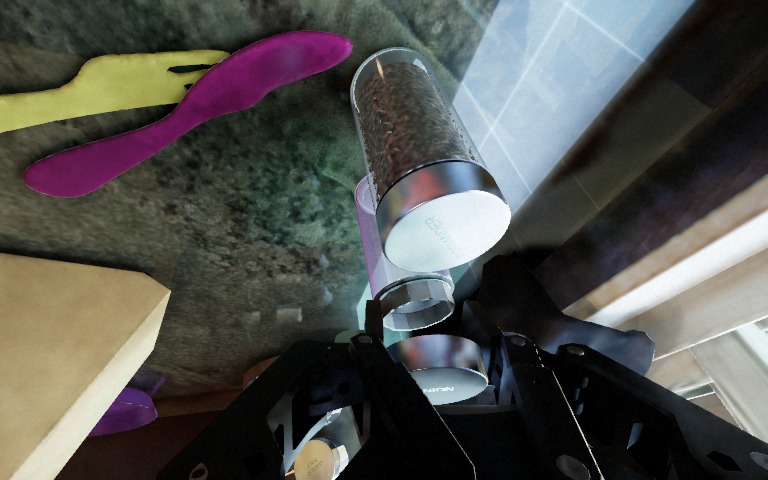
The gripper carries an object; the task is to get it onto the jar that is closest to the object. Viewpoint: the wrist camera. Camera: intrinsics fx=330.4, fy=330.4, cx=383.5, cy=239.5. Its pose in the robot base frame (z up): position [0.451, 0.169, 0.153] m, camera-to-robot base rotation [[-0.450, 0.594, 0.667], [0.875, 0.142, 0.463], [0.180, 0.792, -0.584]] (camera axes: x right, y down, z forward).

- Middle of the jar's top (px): [418, 315]
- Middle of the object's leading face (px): [429, 358]
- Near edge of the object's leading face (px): [424, 334]
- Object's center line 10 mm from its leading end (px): [432, 382]
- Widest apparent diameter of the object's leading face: 103 px
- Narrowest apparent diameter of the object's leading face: 42 px
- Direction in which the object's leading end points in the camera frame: [-0.03, -0.74, 0.68]
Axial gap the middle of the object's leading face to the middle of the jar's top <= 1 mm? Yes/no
No
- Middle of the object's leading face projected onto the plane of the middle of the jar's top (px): [415, 304]
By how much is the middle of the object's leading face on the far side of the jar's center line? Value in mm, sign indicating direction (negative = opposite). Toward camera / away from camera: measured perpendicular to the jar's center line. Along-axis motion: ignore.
-14.3
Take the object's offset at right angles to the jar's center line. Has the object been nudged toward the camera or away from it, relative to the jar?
Toward it
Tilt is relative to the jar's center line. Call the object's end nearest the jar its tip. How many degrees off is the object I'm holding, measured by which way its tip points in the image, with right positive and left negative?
7°
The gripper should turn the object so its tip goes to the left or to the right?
So the tip goes to the left.
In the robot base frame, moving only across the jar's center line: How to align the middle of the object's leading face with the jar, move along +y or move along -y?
+y
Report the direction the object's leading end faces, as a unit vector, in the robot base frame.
[0.03, 0.18, -0.98]
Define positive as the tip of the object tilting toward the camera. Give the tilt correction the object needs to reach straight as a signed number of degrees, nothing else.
8
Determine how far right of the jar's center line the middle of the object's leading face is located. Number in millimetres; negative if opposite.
-0.2
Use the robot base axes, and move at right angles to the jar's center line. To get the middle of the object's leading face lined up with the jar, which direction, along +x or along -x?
+x
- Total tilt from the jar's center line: 11°
